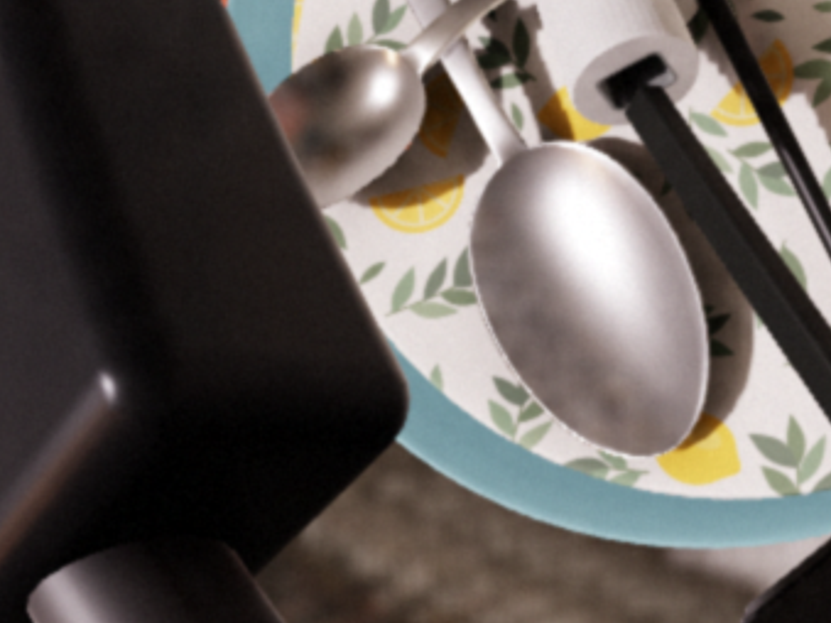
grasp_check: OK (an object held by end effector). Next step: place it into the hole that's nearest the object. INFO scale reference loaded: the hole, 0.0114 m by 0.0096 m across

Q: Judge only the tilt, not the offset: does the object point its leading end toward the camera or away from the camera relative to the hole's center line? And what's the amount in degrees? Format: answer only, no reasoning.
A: Away, 1°

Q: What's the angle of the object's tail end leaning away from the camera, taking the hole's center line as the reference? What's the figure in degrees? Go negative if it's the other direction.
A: -1

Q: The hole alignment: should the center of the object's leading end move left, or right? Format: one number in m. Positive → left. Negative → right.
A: -0.0003

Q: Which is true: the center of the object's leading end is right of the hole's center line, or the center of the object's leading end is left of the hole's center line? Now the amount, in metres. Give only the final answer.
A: Left, 0.0003 m

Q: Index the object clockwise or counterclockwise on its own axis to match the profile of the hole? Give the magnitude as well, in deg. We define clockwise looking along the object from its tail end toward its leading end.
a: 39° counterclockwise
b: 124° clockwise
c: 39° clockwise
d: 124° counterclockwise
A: c

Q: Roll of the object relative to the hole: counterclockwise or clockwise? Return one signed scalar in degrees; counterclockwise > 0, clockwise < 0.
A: 39

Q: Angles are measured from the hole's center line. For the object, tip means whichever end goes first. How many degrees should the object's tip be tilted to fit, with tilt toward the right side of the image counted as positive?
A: 9°

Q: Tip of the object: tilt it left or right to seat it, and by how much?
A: Right by 9°

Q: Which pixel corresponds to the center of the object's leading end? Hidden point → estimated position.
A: (641, 98)

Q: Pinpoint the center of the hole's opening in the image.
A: (636, 82)

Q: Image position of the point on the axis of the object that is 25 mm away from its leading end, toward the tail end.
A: (712, 202)

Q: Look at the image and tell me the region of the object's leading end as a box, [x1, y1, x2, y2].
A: [621, 82, 662, 113]

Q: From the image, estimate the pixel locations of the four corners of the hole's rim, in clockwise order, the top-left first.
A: (596, 83), (656, 51), (676, 80), (618, 111)

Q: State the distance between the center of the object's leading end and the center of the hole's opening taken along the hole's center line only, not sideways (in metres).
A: 0.0031 m

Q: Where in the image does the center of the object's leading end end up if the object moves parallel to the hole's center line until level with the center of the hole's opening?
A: (636, 85)
